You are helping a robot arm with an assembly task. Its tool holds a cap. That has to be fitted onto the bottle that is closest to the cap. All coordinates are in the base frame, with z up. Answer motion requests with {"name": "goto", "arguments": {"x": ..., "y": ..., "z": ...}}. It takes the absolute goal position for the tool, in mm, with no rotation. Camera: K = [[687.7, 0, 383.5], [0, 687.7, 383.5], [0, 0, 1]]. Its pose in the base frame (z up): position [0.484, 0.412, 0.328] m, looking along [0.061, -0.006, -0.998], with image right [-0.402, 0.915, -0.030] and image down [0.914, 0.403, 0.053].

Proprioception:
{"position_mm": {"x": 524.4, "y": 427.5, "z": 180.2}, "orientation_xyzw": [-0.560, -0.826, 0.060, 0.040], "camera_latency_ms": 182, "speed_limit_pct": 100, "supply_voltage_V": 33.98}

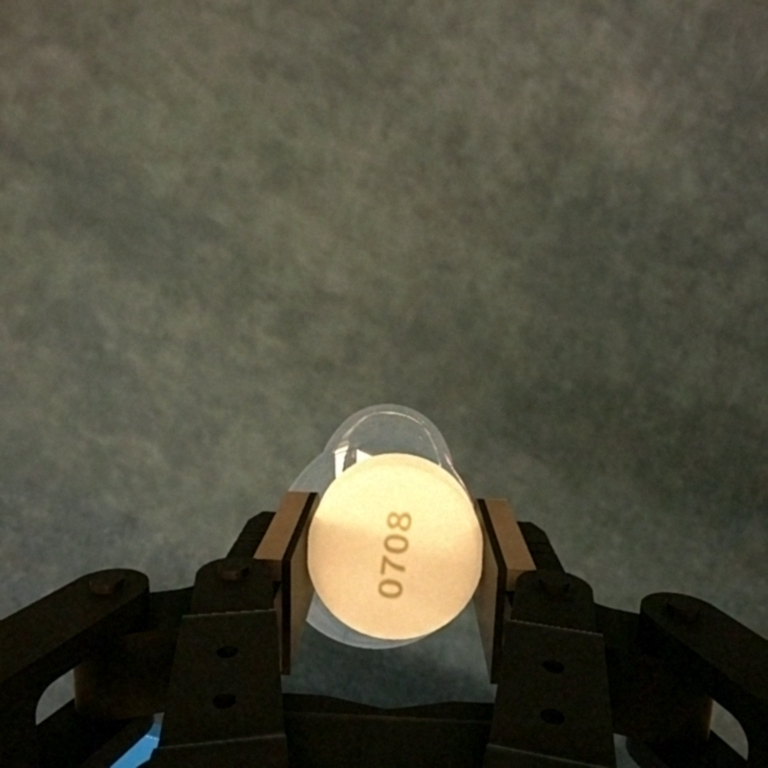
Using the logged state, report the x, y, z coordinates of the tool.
{"x": 524.4, "y": 427.5, "z": 180.2}

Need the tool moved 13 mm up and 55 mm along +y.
{"name": "goto", "arguments": {"x": 524.4, "y": 482.5, "z": 193.2}}

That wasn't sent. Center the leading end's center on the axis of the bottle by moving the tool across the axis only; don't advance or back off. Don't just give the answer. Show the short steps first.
Now at {"x": 524.4, "y": 427.5, "z": 180.2}
Move by {"x": 16.3, "y": 0.6, "z": 0.0}
x: 524.4 + 16.3 = 540.7
y: 427.5 + 0.6 = 428.1
z: 180.2 + 0.0 = 180.2
=> {"name": "goto", "arguments": {"x": 540.7, "y": 428.1, "z": 180.2}}

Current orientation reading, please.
[-0.560, -0.826, 0.060, 0.040]
